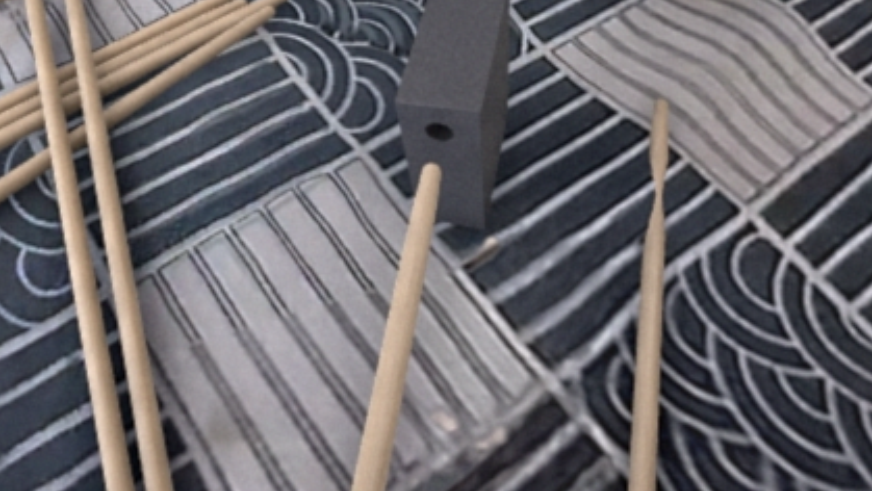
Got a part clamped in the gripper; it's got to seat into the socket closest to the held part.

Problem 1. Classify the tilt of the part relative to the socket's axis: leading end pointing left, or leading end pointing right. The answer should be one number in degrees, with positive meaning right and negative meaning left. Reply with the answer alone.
-2.6
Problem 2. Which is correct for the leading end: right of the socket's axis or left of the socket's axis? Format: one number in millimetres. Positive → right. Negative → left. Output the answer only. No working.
0.5
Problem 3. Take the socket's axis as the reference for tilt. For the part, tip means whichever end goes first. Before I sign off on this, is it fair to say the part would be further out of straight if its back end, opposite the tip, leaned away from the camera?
No
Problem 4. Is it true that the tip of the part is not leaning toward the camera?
Yes
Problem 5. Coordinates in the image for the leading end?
[432, 167]
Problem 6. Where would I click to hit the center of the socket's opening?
[439, 132]
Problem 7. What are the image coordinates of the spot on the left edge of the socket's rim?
[424, 128]
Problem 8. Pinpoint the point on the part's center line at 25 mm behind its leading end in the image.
[411, 272]
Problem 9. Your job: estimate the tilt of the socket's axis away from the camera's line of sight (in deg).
54.8
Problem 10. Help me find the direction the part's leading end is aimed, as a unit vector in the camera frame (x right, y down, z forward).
[0.25, -0.76, 0.60]
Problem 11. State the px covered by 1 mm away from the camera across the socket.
2.6
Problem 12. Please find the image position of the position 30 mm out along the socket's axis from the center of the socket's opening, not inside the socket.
[407, 252]
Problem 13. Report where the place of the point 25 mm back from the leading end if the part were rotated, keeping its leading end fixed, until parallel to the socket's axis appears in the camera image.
[405, 273]
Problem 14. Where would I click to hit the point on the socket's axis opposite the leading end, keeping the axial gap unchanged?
[430, 166]
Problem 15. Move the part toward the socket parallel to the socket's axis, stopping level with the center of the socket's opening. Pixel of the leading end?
[441, 133]
